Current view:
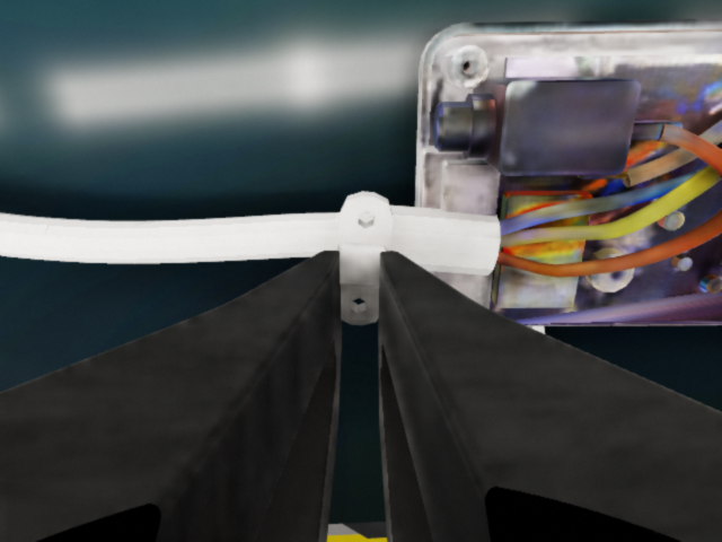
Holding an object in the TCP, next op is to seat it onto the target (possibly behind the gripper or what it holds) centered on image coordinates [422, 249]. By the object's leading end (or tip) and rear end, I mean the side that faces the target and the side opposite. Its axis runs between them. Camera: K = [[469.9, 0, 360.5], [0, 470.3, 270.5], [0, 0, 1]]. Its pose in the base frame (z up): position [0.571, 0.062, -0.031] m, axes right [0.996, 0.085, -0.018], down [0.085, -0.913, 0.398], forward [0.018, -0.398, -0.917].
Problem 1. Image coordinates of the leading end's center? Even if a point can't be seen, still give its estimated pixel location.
(362, 257)

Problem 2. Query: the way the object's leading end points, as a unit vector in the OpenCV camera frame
[0.02, -0.38, 0.93]

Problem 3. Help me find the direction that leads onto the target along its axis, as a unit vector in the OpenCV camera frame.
[0.02, -0.40, 0.92]

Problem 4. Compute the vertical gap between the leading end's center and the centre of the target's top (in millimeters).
10.2 mm

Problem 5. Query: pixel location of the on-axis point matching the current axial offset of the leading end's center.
(429, 272)

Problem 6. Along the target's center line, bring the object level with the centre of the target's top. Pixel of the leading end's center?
(363, 236)

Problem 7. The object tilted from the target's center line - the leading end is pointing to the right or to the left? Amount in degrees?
0 degrees

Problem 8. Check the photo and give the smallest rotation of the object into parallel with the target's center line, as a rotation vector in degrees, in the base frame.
[1, 0, 0]

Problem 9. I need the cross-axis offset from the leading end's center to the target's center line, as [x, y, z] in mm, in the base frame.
[10.9, -1.6, 0.0]

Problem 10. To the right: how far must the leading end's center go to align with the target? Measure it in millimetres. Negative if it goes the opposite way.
10.2

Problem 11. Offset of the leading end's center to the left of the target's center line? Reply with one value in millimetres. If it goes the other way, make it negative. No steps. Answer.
10.2

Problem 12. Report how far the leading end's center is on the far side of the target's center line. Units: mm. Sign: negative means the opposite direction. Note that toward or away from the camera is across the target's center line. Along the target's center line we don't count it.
-4.1

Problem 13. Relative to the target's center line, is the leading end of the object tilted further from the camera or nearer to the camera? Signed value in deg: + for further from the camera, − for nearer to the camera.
1
